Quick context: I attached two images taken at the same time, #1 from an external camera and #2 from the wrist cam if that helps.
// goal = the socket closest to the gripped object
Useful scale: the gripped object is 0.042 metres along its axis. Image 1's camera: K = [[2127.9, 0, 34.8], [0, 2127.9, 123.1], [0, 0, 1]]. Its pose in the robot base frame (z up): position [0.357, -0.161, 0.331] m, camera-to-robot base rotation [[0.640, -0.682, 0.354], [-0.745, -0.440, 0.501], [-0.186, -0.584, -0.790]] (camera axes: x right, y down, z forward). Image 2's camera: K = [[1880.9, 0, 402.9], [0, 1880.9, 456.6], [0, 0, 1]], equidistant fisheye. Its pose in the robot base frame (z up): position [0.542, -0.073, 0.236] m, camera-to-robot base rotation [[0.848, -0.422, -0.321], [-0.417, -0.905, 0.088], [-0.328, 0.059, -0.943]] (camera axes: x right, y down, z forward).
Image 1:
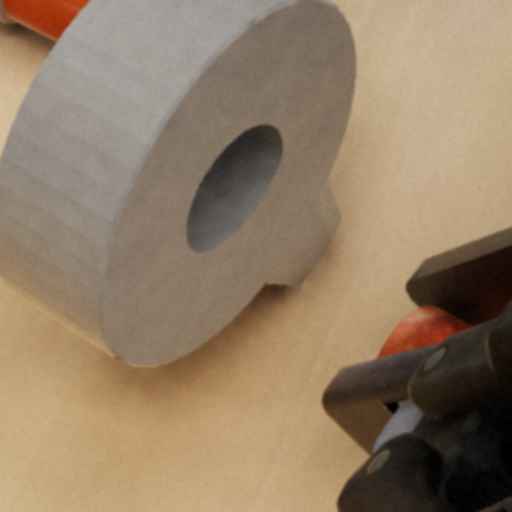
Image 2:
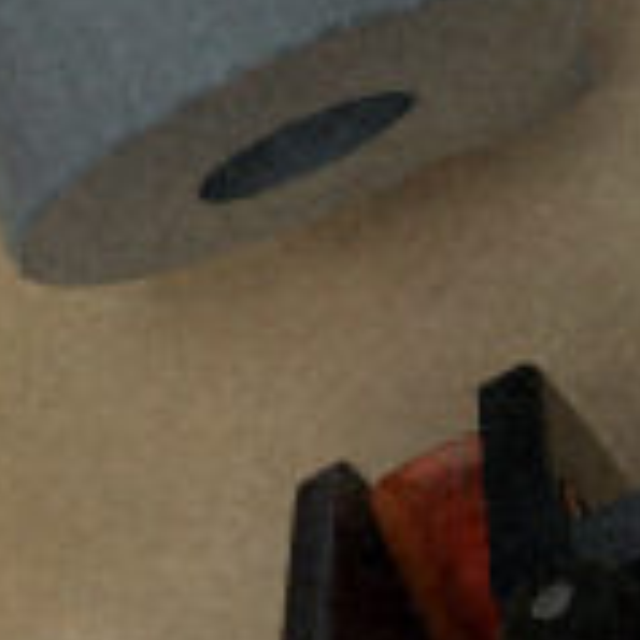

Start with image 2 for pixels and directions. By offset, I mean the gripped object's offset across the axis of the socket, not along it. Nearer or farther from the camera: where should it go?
nearer
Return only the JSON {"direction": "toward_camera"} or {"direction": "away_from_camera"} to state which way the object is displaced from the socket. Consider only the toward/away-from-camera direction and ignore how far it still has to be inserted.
{"direction": "away_from_camera"}
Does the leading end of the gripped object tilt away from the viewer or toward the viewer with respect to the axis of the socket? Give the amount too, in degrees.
6° away
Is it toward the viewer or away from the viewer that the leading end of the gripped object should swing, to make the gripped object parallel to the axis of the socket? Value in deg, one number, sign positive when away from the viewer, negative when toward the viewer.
-6
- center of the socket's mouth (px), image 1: (235, 187)
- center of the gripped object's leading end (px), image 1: (403, 357)
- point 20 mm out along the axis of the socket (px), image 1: (341, 248)
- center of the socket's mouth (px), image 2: (308, 146)
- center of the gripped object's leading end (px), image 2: (451, 456)
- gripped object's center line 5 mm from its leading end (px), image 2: (470, 498)
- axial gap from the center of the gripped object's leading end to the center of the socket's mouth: 33.5 mm
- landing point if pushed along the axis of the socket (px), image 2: (321, 177)
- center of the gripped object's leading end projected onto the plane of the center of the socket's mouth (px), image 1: (228, 253)
